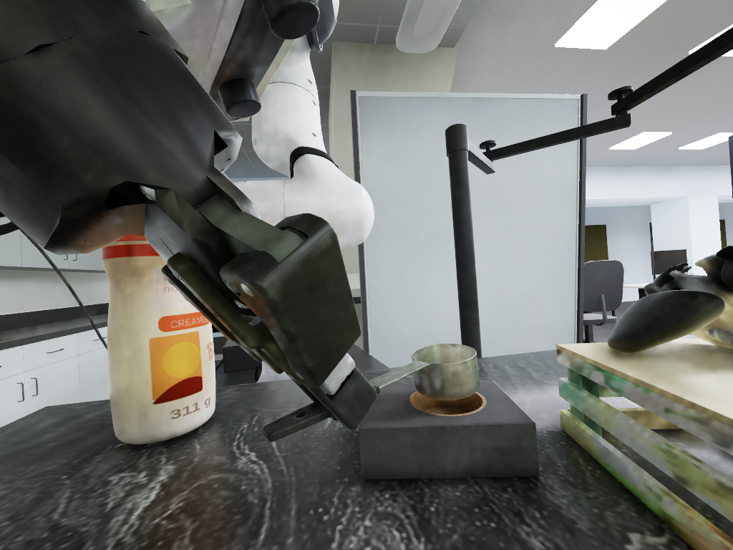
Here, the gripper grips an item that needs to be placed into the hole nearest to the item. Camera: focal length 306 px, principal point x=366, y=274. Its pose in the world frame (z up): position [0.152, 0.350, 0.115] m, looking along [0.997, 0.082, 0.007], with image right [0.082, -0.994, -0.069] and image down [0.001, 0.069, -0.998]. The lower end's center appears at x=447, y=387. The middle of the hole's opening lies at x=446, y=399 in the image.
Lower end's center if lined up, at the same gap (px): x=445, y=387
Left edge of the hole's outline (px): x=412, y=398

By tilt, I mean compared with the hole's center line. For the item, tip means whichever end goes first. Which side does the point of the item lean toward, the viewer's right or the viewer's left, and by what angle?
The viewer's right, 2°

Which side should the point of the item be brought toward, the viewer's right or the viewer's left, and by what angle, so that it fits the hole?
The viewer's left, 2°

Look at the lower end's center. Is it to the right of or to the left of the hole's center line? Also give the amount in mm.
1 mm right

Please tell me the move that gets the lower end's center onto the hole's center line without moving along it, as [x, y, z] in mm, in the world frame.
[-0.4, 0.9, 0.0]
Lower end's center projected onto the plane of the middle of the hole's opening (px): x=447, y=398

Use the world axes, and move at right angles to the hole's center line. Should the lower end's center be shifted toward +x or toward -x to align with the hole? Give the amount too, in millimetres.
0 mm

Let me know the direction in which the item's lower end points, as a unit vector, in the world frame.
[0.06, -0.05, -1.00]
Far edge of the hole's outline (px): x=445, y=386
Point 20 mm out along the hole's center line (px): x=444, y=369

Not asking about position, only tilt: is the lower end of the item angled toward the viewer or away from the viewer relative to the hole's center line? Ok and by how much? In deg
4° away

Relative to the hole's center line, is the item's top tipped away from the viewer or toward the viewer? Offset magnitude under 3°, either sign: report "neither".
Toward
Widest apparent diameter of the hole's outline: 70 px
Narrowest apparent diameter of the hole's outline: 28 px
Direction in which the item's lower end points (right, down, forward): [0.12, 0.99, 0.05]
